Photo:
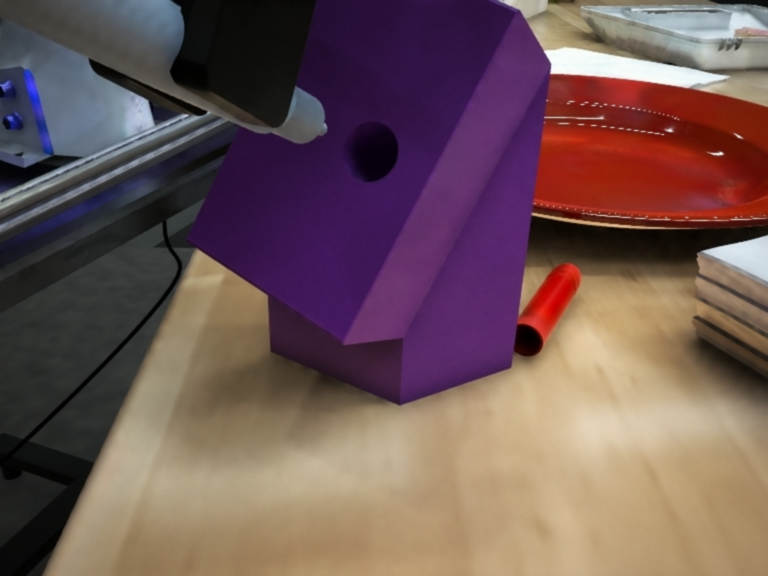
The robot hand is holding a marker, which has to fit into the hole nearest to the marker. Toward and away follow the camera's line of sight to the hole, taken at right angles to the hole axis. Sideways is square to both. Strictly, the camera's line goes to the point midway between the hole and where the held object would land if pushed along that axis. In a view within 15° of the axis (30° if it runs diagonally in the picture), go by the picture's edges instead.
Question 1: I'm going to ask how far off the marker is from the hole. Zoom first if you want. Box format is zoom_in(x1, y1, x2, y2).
zoom_in(240, 50, 440, 250)
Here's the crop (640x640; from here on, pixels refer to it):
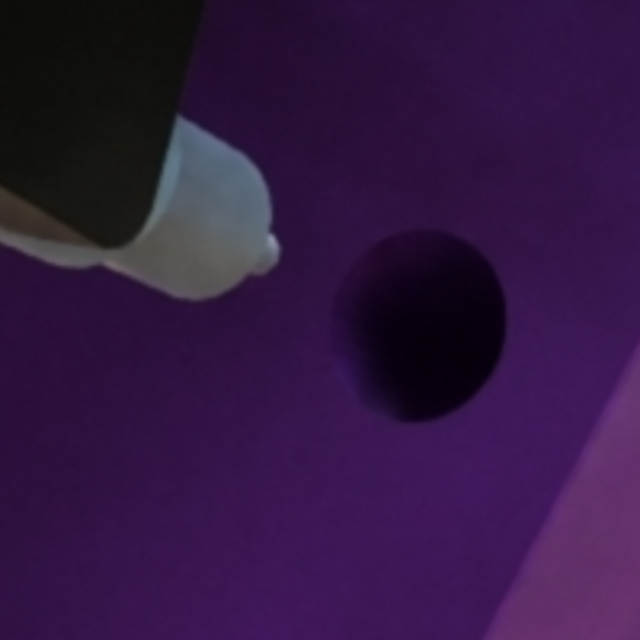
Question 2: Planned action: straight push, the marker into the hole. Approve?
Yes. It's lined up and straight, so slide it straight in.
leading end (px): (267, 256)
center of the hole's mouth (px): (416, 326)
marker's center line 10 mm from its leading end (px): (192, 217)
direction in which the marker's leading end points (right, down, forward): [0.36, 0.03, 0.93]
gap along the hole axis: 23.7 mm
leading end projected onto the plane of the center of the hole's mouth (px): (417, 327)
